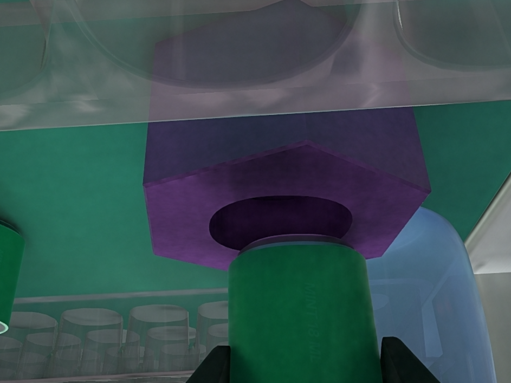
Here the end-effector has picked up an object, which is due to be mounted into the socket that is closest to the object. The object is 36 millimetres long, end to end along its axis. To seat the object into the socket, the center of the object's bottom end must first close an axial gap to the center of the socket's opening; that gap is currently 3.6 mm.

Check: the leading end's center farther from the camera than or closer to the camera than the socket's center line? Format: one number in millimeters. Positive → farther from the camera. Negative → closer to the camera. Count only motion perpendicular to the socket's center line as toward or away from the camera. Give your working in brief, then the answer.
Leading end at (295, 251), socket at (280, 227)
Gap along the axis ≈ 3.6 mm
Pushed straight in, it lands at (294, 237)
Its miss has a component of 10.7 px farther from the camera
Scale that way ≈ 1.87 px/mm
Offset = 10.7 / 1.87 = 5.7 mm
So: 5.7
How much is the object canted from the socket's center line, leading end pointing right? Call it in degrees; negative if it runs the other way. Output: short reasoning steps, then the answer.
Leading end at (295, 251)
20 mm back along its center line: (301, 340)
If it were straight, that would be at (301, 340)
The difference has a component of 0.0 px right
At about 4.79 px/mm, that's 0.0 / 4.79 = 0.0 mm
Its back end leans asin(0.0 / 20) = 0° that way
So: 0
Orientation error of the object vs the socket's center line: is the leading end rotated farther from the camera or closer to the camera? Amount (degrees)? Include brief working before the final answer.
If it were straight, the object would be seen about 67° from end-on
It's seen about 67° from end-on
Its back end leans 67 - 67 = 0°
So: 0°
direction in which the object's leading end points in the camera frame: [-0.04, -0.86, 0.51]
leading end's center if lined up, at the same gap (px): (281, 242)
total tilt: 0°
